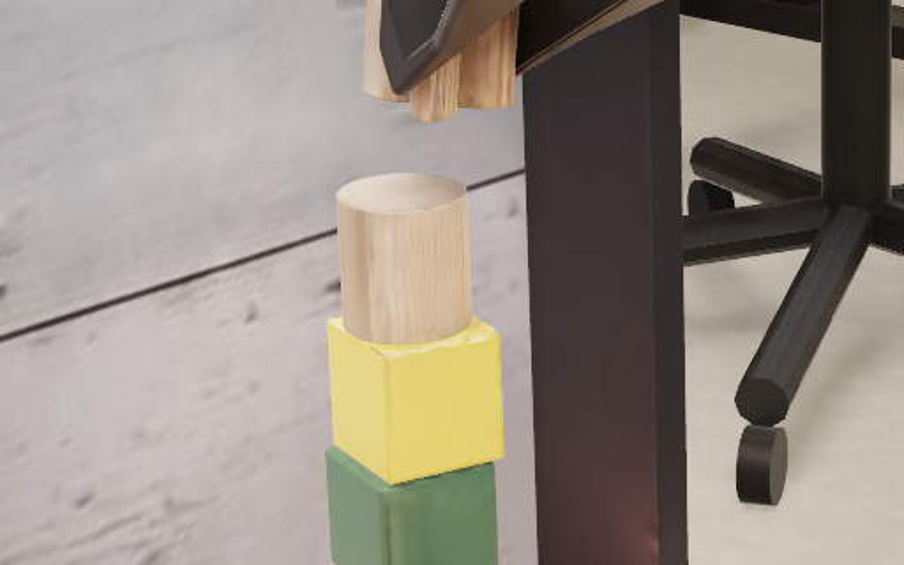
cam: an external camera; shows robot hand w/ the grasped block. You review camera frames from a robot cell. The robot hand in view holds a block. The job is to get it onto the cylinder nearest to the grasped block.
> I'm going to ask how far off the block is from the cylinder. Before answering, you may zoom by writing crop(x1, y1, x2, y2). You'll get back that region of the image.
crop(280, 0, 650, 370)
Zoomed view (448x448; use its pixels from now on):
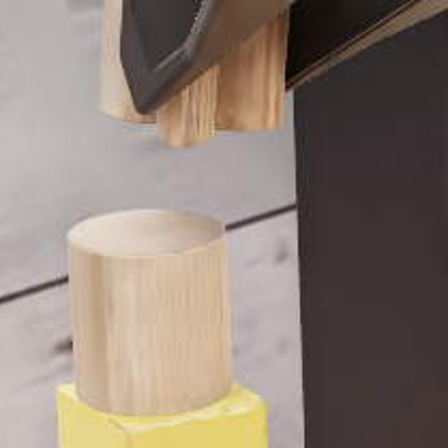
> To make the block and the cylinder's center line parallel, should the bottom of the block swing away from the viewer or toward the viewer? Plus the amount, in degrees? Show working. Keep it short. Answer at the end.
If it were straight, the block would be seen about 74° from end-on
It's seen about 72° from end-on
Its rear end leans 74 - 72 = 2° toward the viewer, so its bottom points away from the viewer
Answer: toward, 2 deg
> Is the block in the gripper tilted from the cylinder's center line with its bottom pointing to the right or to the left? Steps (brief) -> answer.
Bottom at x=190, y=119
10 mm back along its center line: x=193, y=66
If it were straight, that would be at x=188, y=65
The difference has a component of 5.3 px to the right
At about 5.7 px/mm, that's 5.3 / 5.7 = 0.9 mm
Its rear end leans asin(0.9 / 10) = 5° that way, so its bottom points to the left
Answer: left
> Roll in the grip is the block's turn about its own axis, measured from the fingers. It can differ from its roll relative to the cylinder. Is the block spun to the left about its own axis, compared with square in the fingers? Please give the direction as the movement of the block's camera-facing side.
no
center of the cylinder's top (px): x=146, y=231
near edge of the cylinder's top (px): x=146, y=255
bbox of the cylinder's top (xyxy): [67, 208, 226, 255]
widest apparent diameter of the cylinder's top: 158 px
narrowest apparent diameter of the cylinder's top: 47 px
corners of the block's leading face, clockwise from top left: x=93, y=112, x=201, y=90, x=287, y=127, x=179, y=150
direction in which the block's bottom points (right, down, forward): [-0.05, 0.93, 0.37]
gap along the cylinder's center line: 19.3 mm
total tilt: 6 deg
